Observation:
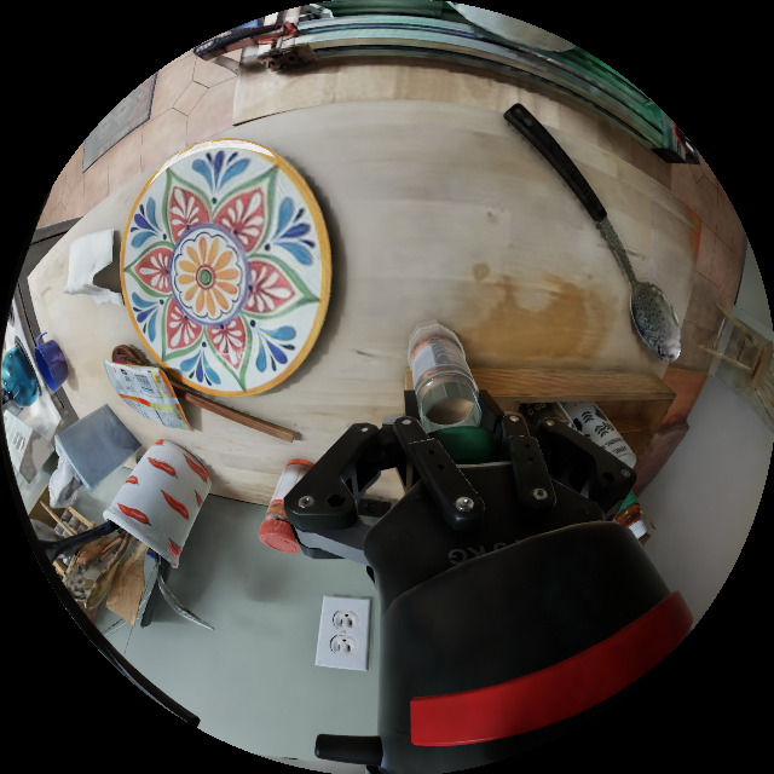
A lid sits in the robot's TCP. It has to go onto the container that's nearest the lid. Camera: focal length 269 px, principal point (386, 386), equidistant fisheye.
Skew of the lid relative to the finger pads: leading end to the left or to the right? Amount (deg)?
Right, 1°
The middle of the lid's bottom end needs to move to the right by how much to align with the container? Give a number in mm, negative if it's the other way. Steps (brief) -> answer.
Leading end at (456, 440), container at (452, 420)
Gap along the axis ≈ 16.1 mm
Pushed straight on, it lands at (452, 420)
Its miss has a component of 0.3 px to the left
Scale that way ≈ 1.77 px/mm
Offset = 0.3 / 1.77 = 0.2 mm
Final answer: +0.2
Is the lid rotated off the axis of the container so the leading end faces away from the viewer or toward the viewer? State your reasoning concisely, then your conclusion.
If it were straight, the lid would be seen about 46° from end-on
It's seen about 71° from end-on
Its back end leans 71 - 46 = 25° away from the viewer, so its leading end points toward the viewer
Final answer: Toward
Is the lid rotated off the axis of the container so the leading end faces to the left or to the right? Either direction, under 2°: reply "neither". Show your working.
Leading end at (456, 440)
10 mm back along its center line: (458, 459)
If it were straight, that would be at (459, 454)
The difference has a component of 2.7 px to the left
At about 2.0 px/mm, that's 2.7 / 2.0 = 1.4 mm
Its back end leans asin(1.4 / 10) = 8° that way, so its leading end points to the right
Final answer: Right
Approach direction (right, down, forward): [0.03, -0.55, 0.84]
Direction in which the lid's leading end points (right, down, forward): [0.03, -0.86, 0.52]
